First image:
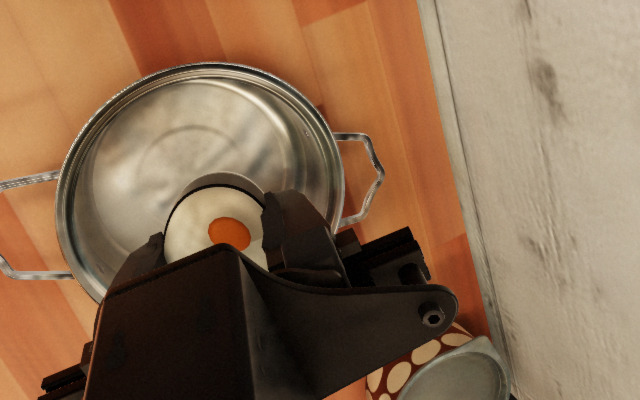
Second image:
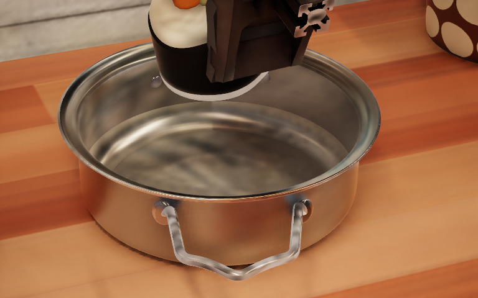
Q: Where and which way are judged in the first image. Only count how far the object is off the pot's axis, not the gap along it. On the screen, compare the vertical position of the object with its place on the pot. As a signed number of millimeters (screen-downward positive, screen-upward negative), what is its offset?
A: +0.7 mm
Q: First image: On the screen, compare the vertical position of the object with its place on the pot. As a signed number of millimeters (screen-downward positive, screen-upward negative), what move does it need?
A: -0.7 mm
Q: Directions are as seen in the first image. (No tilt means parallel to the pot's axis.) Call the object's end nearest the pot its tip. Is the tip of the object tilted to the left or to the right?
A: The tip is tilted to the right.
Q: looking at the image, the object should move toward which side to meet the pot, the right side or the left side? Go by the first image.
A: the left side
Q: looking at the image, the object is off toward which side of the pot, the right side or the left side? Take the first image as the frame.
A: the right side
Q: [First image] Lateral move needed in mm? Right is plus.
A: -1.4 mm
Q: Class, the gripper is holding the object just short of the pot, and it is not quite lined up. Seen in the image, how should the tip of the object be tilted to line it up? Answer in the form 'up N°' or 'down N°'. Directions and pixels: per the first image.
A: up 9°
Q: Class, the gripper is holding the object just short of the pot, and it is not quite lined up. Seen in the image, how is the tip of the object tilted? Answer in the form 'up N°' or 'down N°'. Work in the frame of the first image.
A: down 9°
